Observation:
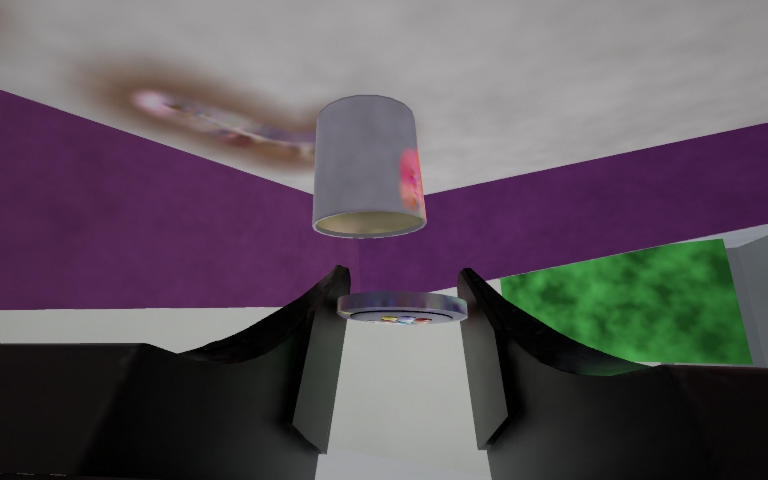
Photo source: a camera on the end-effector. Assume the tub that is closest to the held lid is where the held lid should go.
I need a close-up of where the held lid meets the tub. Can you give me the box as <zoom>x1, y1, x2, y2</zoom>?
<zoom>310, 130, 550, 370</zoom>
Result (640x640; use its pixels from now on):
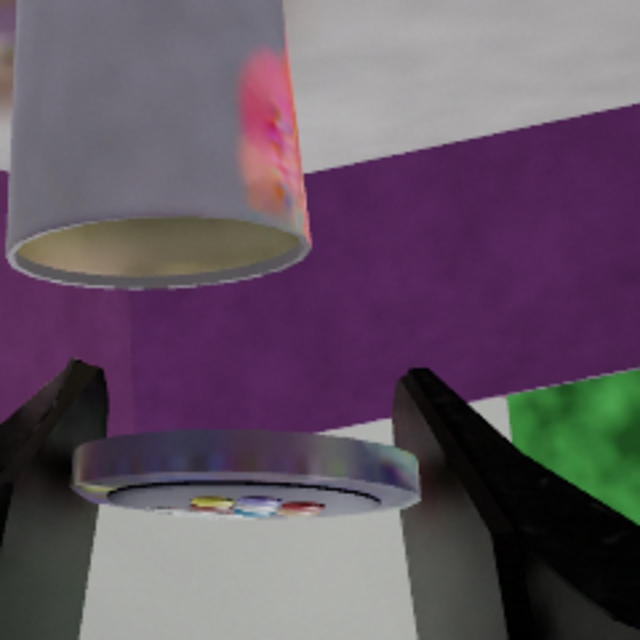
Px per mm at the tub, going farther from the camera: 1.7

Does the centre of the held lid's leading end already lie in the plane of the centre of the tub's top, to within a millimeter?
No
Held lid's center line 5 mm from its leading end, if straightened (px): [245, 499]
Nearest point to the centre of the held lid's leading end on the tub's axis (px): [167, 466]
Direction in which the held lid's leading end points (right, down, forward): [0.03, -0.94, 0.33]

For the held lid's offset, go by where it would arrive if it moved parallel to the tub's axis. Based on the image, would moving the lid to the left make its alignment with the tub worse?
No

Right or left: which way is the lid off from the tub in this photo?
It's off to the right.
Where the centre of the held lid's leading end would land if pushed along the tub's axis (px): [232, 254]
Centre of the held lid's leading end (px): [243, 462]

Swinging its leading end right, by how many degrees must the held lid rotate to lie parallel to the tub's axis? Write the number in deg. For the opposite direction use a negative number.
-4

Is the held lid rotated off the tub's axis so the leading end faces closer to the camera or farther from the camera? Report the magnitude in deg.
Farther, 8°
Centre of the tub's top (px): [159, 257]
